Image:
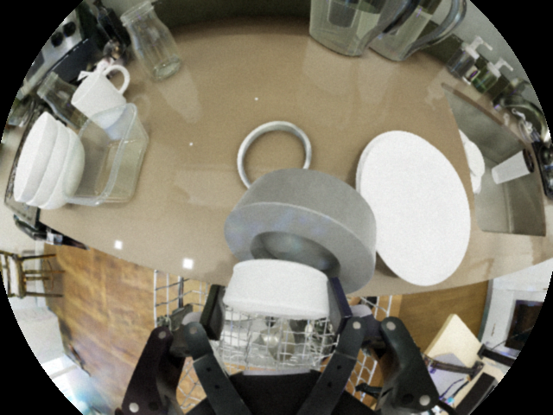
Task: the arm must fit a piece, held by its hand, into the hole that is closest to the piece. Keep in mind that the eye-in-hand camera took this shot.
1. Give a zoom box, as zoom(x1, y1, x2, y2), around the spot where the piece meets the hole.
zoom(170, 170, 370, 370)
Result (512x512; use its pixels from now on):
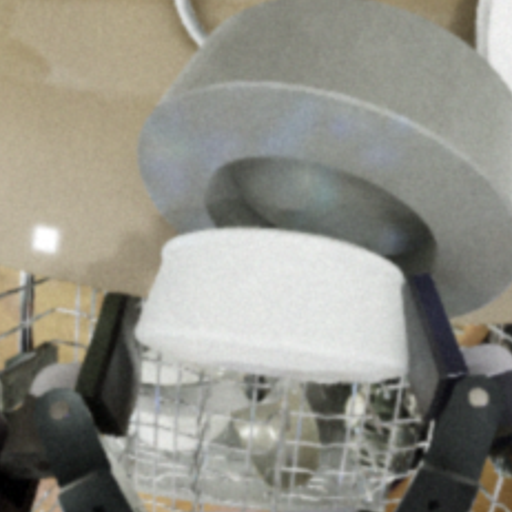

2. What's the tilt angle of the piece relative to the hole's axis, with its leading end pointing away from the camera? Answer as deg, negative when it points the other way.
-7

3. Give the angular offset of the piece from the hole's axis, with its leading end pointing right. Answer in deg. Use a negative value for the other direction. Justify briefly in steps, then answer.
Leading end at (283, 268)
20 mm back along its center line: (273, 336)
If it were straight, that would be at (257, 330)
The difference has a component of 17.7 px right
At about 3.71 px/mm, that's 17.7 / 3.71 = 4.8 mm
Its back end leans asin(4.8 / 20) = 14° that way, so its leading end points left
Answer: -14

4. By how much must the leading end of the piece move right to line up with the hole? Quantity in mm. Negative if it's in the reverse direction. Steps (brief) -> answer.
Leading end at (283, 268), hole at (316, 238)
Gap along the axis ≈ 13.0 mm
Pushed straight in, it lands at (298, 232)
Its miss has a component of 19.2 px left
Scale that way ≈ 3.35 px/mm
Offset = 19.2 / 3.35 = 5.7 mm
Answer: 5.7
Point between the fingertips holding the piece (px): (268, 287)
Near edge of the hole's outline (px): (344, 170)
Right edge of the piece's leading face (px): (395, 282)
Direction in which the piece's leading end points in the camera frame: [0.13, -0.79, 0.59]
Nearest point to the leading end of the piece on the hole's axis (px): (301, 275)
